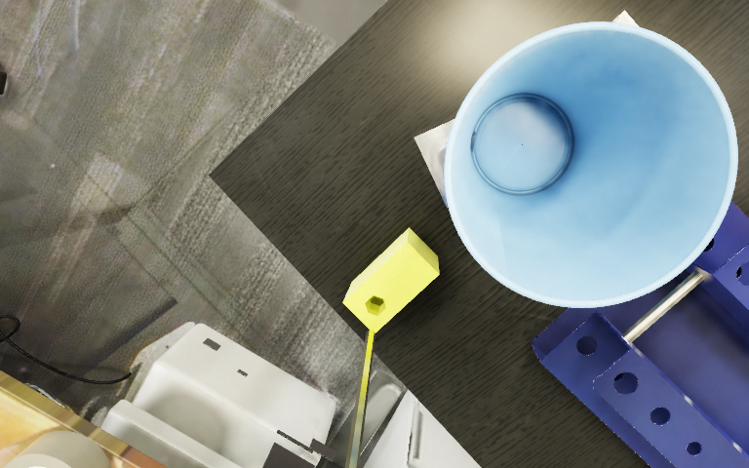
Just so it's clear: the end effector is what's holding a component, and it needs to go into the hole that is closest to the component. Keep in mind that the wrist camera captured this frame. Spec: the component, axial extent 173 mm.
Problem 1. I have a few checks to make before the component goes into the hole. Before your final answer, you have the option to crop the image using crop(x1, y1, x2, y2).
crop(320, 270, 430, 380)
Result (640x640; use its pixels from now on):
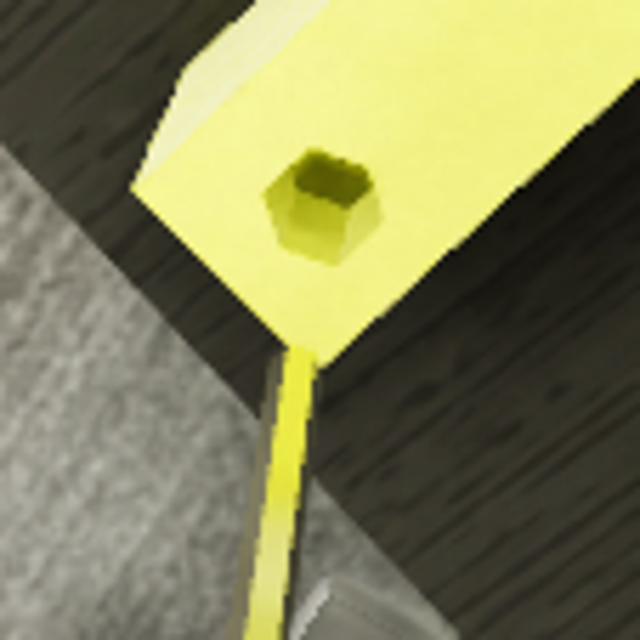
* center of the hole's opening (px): (323, 207)
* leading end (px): (297, 363)
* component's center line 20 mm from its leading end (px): (272, 487)
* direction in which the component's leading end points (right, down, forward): [0.09, -0.33, 0.94]
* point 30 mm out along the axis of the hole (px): (292, 325)
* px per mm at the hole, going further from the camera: 10.9
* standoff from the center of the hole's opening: 1.55 cm
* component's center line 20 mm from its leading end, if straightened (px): (274, 453)
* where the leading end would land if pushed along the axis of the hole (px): (313, 300)
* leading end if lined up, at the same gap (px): (308, 265)
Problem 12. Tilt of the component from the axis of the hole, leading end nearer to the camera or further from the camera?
nearer
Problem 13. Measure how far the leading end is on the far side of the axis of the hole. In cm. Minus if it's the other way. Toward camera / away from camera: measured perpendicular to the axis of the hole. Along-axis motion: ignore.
+0.86
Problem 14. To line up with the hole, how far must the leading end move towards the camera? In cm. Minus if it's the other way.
+0.86
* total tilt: 8 deg
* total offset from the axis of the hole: 0.86 cm
